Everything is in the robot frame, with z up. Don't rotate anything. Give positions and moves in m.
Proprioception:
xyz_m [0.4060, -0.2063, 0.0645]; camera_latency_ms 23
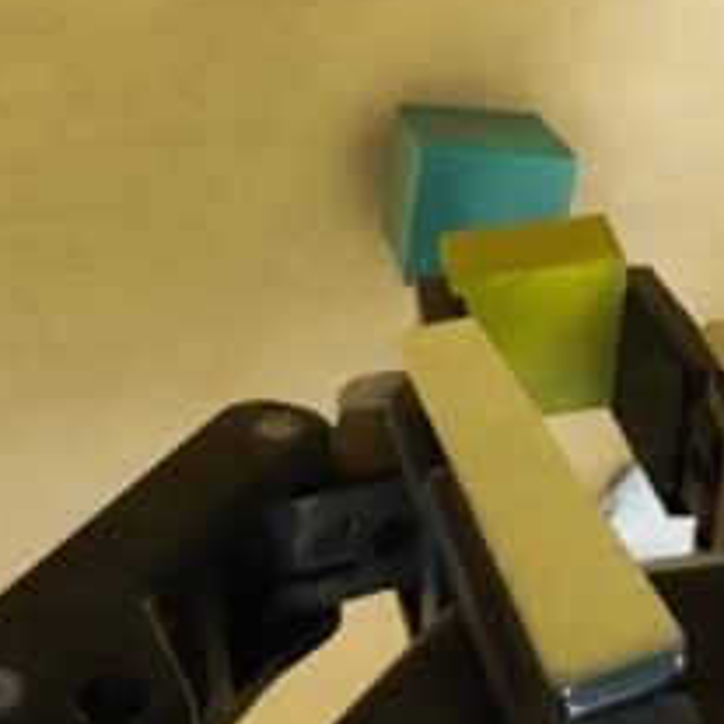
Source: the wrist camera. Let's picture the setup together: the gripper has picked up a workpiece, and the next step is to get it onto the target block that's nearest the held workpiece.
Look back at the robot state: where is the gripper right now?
[0.4060, -0.2063, 0.0645]
